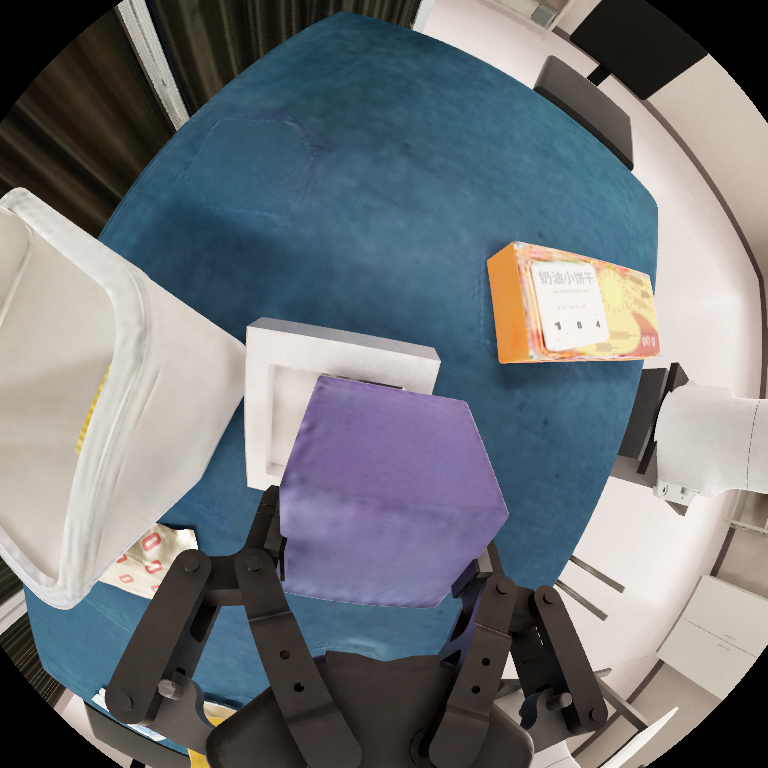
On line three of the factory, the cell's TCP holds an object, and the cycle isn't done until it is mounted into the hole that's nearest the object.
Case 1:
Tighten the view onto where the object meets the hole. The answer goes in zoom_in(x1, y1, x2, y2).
zoom_in(220, 220, 660, 660)
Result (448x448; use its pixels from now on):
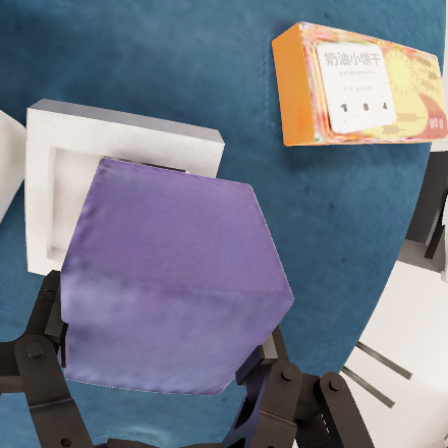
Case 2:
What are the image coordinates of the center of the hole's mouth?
(109, 220)
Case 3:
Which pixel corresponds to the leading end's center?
(162, 231)
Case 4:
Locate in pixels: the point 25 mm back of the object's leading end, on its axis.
(162, 267)
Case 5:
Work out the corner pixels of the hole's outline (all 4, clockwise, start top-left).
(49, 145), (190, 171), (161, 279), (46, 258)
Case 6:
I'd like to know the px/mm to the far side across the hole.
1.5
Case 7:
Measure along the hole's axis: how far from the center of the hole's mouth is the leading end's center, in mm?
11 mm
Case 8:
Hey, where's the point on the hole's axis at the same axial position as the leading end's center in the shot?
(106, 232)
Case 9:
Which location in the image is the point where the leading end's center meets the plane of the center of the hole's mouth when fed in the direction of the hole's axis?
(162, 219)
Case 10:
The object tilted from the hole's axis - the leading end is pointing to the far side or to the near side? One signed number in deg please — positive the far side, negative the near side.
-4.3
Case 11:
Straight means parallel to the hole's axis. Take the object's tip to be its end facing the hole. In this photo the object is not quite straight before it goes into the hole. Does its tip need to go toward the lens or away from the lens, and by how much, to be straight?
Away from the lens, 4.3°
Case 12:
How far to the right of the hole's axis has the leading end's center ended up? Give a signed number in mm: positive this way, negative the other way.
+28
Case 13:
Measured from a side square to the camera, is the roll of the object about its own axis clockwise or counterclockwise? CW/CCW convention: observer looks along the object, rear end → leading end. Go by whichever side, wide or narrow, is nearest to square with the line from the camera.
clockwise
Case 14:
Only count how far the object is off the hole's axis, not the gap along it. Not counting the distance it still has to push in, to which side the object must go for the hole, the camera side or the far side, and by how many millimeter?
To the far side, 5 mm.
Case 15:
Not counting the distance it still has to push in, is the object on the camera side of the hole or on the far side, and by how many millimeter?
On the camera side, 5 mm.
